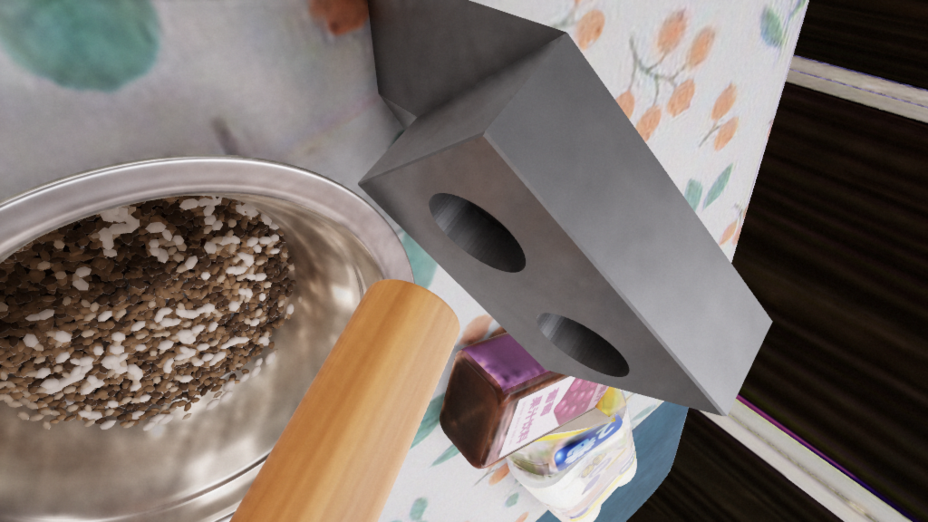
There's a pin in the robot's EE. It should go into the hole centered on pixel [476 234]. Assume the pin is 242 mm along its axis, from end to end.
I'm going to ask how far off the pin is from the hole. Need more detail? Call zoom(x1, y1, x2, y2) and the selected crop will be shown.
zoom(170, 102, 590, 522)
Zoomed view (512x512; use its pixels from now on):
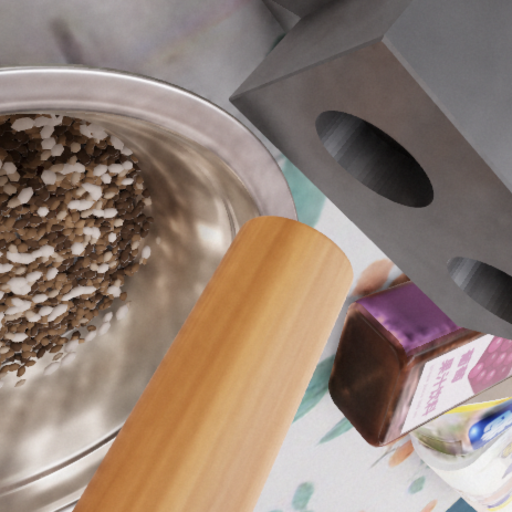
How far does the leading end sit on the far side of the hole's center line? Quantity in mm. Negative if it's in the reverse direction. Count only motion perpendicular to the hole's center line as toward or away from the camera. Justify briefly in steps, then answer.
Leading end at [297, 254], hole at [372, 161]
Gap along the axis ≈ 20.1 mm
Pushed straight in, it lands at [350, 184]
Its miss has a component of 31.9 px away from the camera
Scale that way ≈ 1.7 px/mm
Offset = 31.9 / 1.7 = 18.8 mm
=> 18.8
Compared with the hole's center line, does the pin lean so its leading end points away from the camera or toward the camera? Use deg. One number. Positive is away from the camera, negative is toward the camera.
19
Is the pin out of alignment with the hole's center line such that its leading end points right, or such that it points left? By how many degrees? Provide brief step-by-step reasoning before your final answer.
Leading end at [297, 254]
50 mm back along its center line: [180, 482]
If it were straight, that would be at [139, 459]
The difference has a component of 43.9 px right
At about 5.57 px/mm, that's 43.9 / 5.57 = 7.9 mm
Its back end leans asin(7.9 / 50) = 9° that way, so its leading end points left
=> Left, 9 degrees
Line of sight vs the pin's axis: 60 degrees
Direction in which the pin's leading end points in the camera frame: [0.34, -0.72, 0.61]
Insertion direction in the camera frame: [0.57, -0.75, 0.34]
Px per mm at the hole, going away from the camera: 1.9
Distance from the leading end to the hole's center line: 18.7 mm
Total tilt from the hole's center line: 21 degrees
